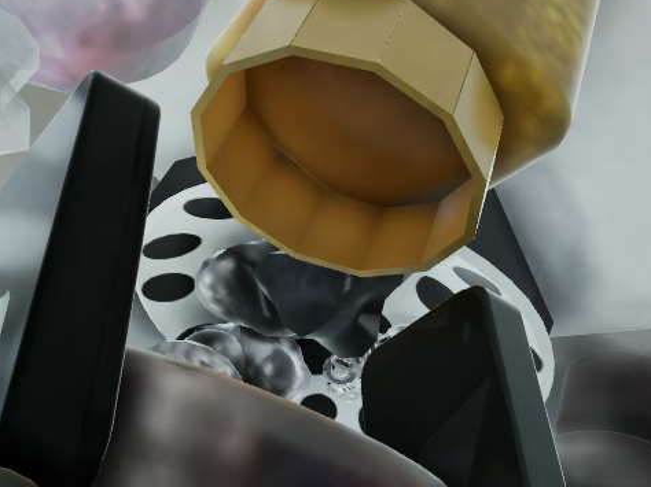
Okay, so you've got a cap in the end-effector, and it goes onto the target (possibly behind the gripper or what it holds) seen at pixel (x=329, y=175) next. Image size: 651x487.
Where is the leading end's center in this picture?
(245, 422)
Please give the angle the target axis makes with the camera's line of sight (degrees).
48
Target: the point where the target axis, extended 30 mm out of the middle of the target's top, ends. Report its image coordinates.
(237, 374)
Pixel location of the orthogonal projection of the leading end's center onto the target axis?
(221, 410)
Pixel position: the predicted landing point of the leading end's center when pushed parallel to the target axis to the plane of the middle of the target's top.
(348, 184)
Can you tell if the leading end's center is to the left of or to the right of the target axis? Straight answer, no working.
Right
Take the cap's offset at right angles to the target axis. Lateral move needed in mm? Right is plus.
-2.6 mm
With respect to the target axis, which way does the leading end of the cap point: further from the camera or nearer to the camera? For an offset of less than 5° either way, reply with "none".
Nearer
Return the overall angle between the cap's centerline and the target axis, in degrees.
16
